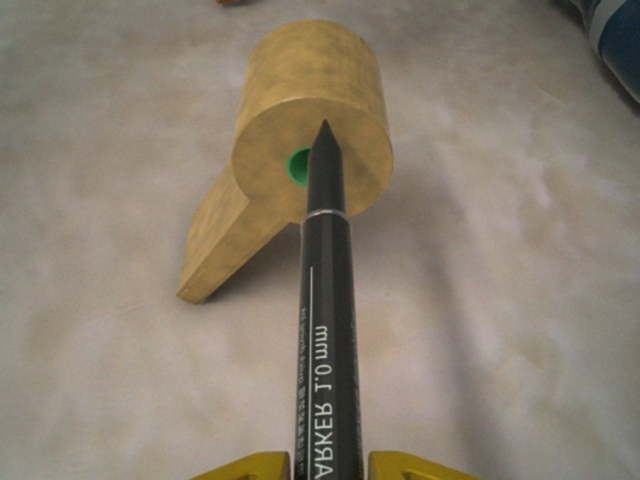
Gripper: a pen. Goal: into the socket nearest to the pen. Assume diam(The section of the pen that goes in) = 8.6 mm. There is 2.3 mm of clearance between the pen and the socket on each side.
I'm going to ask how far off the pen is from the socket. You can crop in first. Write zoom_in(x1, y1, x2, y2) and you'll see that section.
zoom_in(200, 0, 470, 270)
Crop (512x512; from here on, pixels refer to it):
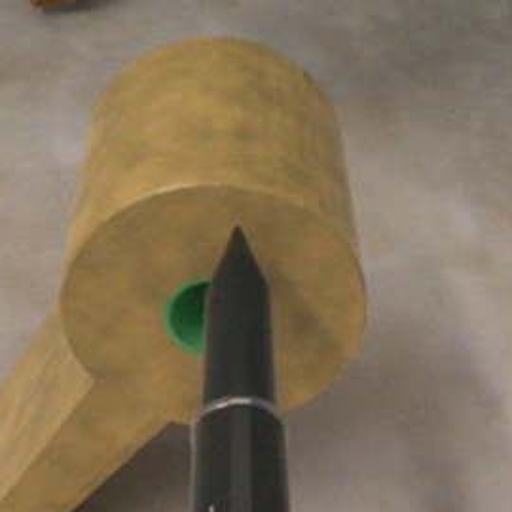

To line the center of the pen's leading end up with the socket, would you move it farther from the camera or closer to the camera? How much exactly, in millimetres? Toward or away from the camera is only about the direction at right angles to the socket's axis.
farther, 18.0 mm

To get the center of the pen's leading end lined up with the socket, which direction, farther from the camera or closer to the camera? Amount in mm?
farther, 18.0 mm

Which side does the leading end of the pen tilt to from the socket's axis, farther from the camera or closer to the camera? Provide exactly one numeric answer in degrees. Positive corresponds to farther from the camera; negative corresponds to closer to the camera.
-0.3

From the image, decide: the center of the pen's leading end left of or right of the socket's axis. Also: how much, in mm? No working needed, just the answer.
right, 3.6 mm

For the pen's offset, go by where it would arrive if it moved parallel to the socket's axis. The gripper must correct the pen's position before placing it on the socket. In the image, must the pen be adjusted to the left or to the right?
To the left

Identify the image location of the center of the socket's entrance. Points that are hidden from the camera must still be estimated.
[213, 317]

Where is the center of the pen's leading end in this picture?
[237, 226]

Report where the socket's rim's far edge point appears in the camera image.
[214, 351]

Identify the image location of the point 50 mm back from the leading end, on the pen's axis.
[239, 496]

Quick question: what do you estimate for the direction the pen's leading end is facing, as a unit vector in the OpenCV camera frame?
[0.00, -0.71, 0.70]

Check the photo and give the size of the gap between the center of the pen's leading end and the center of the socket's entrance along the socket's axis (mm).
2.8 mm

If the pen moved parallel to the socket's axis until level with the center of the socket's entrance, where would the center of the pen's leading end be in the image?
[237, 214]

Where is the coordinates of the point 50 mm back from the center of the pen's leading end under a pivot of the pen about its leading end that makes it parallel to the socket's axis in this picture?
[244, 494]
